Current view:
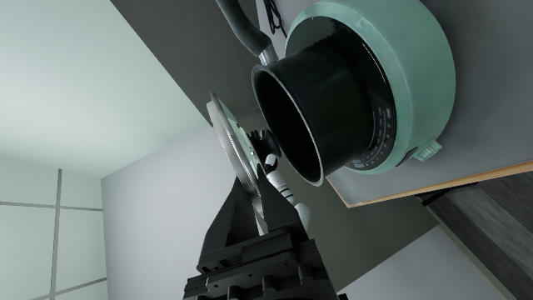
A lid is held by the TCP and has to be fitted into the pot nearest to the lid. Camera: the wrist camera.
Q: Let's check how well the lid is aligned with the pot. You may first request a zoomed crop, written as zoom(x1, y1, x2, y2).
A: zoom(160, 0, 390, 230)
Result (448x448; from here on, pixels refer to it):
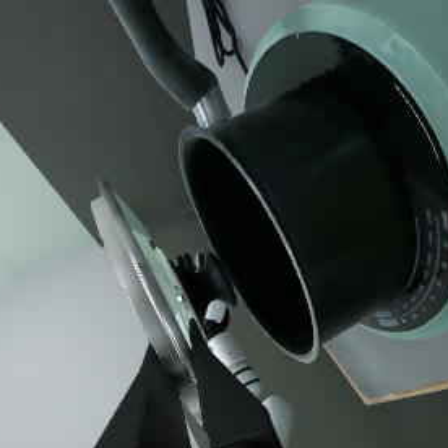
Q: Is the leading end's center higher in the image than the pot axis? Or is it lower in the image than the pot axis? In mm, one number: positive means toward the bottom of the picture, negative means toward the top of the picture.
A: 9.9
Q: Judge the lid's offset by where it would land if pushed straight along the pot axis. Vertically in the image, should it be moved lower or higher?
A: Higher
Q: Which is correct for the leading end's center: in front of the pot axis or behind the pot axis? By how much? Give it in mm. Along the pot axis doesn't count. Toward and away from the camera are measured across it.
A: Hard to tell from this view: somewhere between 19.0 mm in front and 3.0 mm behind. I'd look again from closer, or from another side.
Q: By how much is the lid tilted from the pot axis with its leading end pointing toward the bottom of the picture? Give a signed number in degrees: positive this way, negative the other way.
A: 2
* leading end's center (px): [225, 277]
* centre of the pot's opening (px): [240, 254]
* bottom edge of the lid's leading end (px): [237, 301]
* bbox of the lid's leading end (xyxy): [213, 253, 238, 301]
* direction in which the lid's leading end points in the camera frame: [0.89, -0.44, 0.12]
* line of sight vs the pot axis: 76°
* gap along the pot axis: 19.3 mm
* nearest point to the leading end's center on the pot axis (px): [219, 266]
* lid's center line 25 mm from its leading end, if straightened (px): [196, 293]
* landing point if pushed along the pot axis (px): [247, 265]
